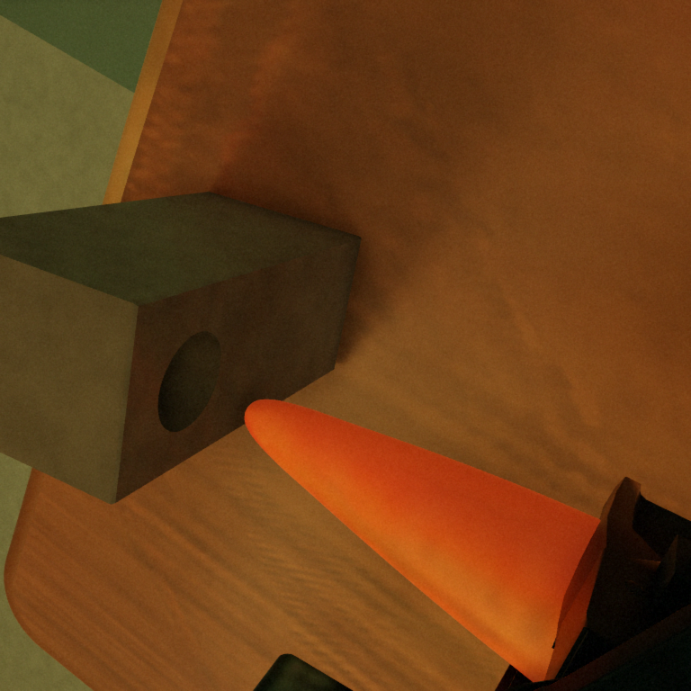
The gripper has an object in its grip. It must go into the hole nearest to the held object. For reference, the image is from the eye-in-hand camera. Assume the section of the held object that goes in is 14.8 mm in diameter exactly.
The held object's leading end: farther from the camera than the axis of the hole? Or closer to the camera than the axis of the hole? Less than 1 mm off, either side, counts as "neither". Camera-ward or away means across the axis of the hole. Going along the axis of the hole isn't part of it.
Farther
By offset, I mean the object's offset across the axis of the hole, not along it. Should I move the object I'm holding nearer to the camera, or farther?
I should move it nearer.
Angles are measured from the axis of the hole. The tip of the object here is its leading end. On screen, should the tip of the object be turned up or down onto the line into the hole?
down
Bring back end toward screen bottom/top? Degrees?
Toward screen top, 8°
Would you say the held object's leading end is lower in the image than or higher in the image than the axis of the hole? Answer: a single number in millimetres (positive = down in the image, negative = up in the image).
1
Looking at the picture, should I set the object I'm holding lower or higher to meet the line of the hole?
higher
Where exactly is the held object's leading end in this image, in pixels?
x=247, y=408
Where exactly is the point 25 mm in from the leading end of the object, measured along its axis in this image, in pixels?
x=362, y=476
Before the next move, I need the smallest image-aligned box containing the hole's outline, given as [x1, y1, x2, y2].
[158, 331, 220, 431]
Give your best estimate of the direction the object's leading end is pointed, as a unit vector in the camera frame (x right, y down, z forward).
[-0.83, -0.45, 0.33]
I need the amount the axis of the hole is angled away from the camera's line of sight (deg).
61
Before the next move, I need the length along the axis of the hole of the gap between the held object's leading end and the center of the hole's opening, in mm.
7
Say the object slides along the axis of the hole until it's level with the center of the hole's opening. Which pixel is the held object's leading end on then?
x=215, y=396
